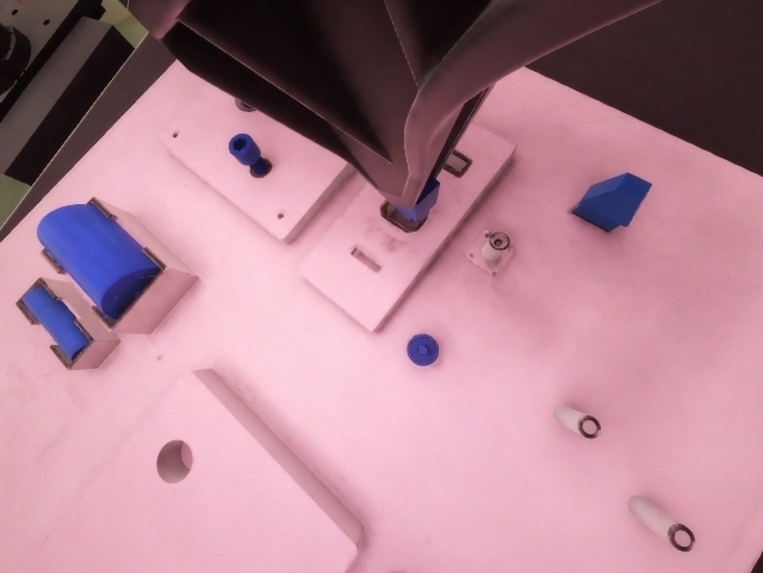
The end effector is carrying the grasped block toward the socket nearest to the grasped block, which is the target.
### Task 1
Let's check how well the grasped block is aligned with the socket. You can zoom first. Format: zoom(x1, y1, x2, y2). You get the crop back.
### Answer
zoom(340, 160, 460, 280)
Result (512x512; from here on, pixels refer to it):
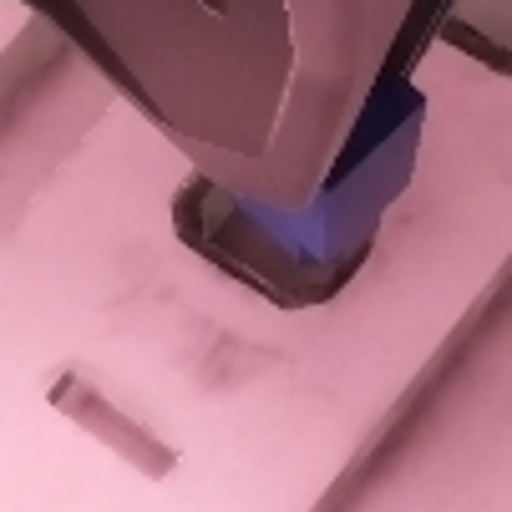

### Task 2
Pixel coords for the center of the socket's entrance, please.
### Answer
[268, 231]

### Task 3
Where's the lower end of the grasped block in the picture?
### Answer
[293, 204]

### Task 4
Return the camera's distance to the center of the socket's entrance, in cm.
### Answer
14.2 cm

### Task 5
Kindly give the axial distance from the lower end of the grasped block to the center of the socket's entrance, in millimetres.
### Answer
9 mm

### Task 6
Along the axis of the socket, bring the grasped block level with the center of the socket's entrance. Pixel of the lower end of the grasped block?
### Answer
[295, 239]

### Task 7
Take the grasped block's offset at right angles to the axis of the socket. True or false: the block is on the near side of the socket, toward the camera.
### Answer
True

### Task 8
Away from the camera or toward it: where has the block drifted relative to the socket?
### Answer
Toward it

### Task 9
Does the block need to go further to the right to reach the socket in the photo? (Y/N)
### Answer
N

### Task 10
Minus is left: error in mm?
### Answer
3 mm
